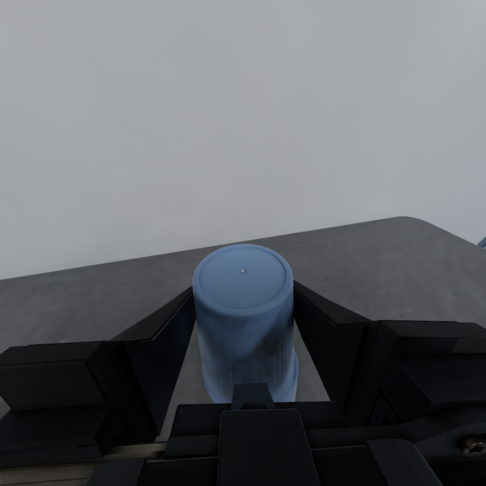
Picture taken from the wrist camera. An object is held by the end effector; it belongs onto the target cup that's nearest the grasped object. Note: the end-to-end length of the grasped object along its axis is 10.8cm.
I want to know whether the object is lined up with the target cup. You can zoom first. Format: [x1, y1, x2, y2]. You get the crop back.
[130, 236, 380, 486]
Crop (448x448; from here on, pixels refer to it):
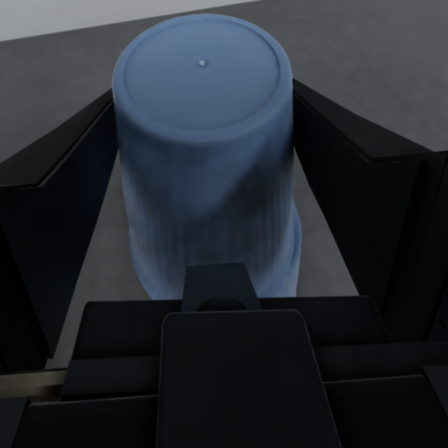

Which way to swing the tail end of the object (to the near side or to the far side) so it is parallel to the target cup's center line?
near side

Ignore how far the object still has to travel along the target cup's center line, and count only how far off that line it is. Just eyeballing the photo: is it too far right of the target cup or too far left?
It's too far left.

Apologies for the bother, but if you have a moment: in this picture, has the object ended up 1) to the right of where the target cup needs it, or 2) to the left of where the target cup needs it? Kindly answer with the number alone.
2
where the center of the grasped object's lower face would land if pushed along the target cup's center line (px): (211, 221)
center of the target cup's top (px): (248, 219)
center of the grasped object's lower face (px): (210, 213)
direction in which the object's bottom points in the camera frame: [0.04, 0.83, 0.56]

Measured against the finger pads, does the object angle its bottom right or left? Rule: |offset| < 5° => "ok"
ok

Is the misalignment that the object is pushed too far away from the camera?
No

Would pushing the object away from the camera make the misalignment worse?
No
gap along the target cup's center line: 12.0 mm
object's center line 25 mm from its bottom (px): (209, 189)
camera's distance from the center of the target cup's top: 20.1 cm
